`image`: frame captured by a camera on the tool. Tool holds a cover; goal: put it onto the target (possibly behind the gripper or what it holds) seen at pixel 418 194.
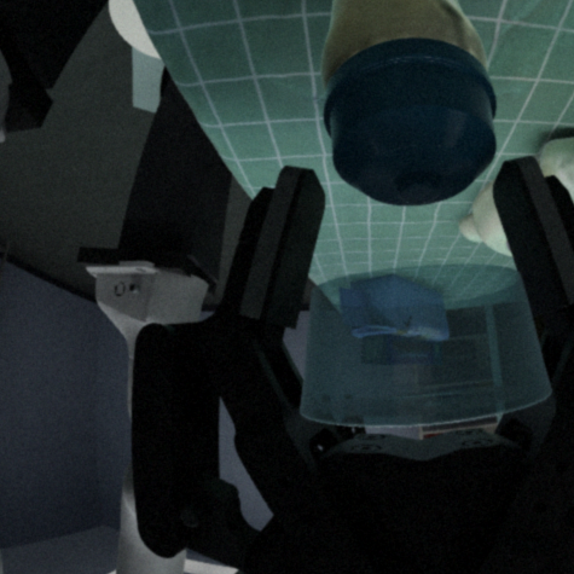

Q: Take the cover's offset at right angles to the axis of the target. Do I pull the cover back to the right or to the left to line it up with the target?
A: right
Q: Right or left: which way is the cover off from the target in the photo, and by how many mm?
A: Left, 3 mm
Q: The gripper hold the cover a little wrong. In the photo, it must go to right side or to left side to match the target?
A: Right side
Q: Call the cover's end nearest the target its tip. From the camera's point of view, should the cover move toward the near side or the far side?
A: Toward the near side.
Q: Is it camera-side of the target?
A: No.
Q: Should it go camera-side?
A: Yes.
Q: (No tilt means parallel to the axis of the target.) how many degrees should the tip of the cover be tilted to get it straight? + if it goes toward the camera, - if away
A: -4°
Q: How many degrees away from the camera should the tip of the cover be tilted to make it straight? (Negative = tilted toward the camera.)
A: 4°
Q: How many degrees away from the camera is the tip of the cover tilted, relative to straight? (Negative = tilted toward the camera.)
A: -4°
